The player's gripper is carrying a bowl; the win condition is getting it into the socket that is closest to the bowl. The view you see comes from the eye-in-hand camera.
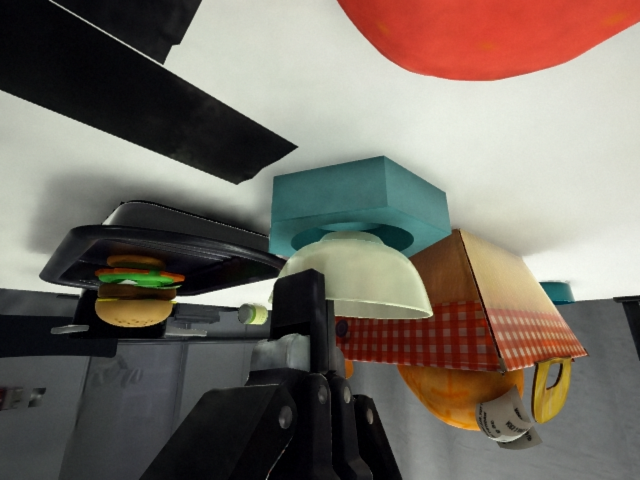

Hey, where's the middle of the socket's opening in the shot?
(351, 244)
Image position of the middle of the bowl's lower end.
(351, 240)
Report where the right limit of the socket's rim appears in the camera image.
(413, 242)
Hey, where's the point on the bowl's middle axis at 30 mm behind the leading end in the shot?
(348, 295)
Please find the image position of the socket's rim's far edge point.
(351, 259)
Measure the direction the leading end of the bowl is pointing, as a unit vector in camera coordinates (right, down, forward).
[0.09, -0.95, 0.31]
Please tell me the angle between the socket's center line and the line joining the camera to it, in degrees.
72.6°
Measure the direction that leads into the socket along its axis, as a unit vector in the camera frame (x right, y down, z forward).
[0.00, -0.95, 0.32]
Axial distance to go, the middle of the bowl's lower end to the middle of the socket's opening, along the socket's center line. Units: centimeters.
0.44 cm
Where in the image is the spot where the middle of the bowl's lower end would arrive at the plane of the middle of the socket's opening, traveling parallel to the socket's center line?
(351, 233)
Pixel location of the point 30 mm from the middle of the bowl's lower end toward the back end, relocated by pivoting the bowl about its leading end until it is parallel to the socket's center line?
(353, 295)
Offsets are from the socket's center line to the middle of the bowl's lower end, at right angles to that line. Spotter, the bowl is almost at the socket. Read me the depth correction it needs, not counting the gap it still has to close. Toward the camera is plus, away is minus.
-21.4 mm
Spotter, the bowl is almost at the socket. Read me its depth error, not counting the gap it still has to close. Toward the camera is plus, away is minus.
+21.4 mm
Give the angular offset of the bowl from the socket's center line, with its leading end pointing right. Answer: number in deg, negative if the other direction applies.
4.8
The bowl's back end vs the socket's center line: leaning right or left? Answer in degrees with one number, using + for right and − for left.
-4.8
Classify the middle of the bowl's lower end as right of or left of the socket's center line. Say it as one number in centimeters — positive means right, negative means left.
0.04
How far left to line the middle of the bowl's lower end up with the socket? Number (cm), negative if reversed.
0.04
